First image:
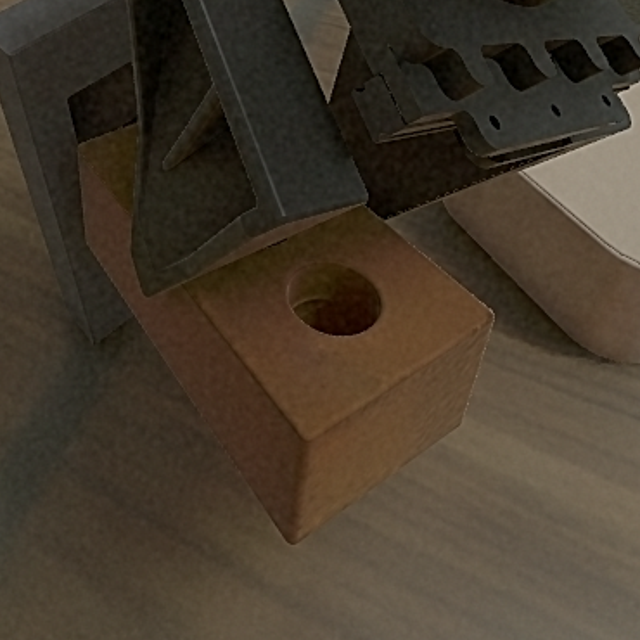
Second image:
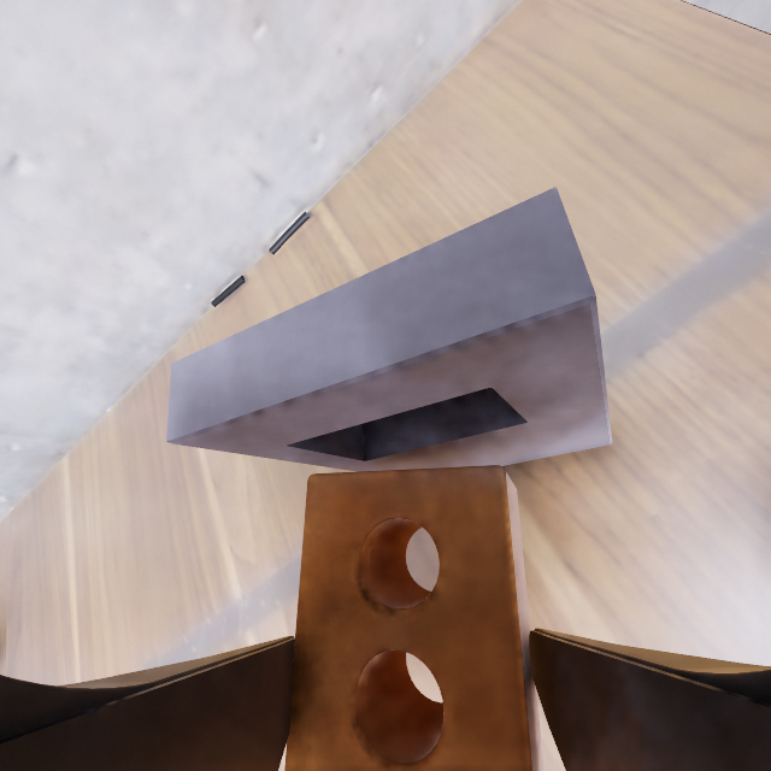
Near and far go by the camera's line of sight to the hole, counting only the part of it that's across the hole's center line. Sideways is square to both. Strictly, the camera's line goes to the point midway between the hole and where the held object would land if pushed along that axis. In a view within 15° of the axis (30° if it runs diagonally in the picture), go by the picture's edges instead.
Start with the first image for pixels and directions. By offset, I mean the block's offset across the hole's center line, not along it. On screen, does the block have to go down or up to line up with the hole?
Up

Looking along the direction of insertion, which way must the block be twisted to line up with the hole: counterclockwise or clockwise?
counterclockwise

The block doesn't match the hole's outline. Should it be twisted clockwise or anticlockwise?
anticlockwise

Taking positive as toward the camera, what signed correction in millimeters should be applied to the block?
+10 mm

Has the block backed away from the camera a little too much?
Yes

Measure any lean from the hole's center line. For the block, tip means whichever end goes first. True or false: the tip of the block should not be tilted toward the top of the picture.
True

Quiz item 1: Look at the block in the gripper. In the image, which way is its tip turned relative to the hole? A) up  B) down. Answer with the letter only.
A

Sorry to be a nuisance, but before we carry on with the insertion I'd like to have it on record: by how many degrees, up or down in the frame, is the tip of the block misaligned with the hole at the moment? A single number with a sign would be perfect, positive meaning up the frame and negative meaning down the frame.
+5°

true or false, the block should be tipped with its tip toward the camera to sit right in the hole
true

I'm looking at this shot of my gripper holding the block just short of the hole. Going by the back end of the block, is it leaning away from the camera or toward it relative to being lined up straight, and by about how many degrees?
Toward the camera, 7°
